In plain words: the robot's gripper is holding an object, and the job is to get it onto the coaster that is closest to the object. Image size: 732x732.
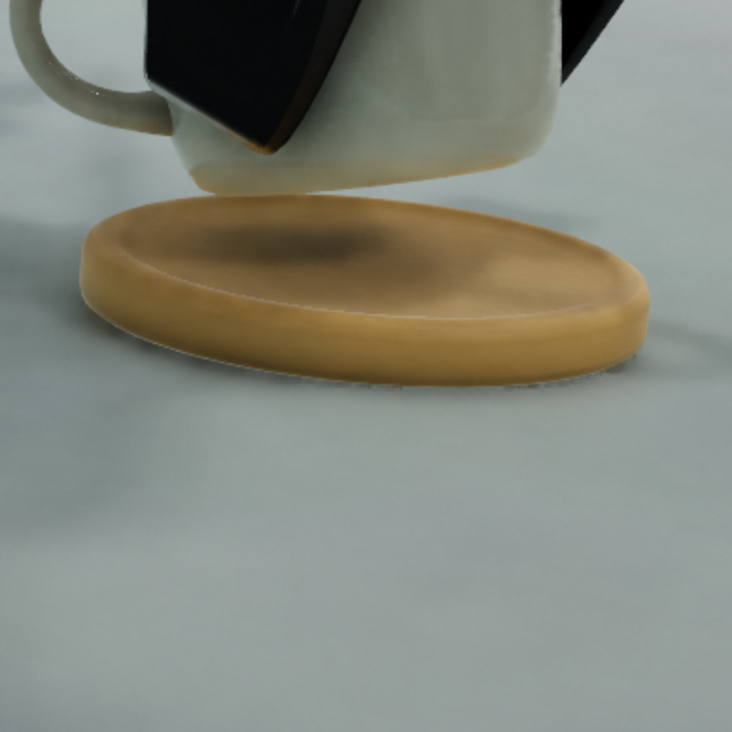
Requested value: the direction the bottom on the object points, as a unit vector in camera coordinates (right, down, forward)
[0.10, 0.99, 0.06]
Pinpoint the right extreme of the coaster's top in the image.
(652, 288)
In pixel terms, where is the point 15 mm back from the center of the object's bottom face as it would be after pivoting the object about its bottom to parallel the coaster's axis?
(379, 65)
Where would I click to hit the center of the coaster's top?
(365, 262)
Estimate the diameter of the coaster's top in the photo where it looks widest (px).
571
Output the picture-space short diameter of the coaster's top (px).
129
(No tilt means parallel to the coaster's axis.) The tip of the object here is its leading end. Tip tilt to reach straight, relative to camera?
8° away from the camera.
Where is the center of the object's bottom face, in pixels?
(369, 179)
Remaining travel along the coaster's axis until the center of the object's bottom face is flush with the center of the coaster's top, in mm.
10.3 mm
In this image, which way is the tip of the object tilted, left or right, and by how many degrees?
Right, 10 degrees
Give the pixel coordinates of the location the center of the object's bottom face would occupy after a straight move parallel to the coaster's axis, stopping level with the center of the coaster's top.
(362, 256)
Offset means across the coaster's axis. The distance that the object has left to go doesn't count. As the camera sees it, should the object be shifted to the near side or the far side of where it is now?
the near side
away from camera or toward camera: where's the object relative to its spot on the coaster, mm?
away from camera, 3.3 mm
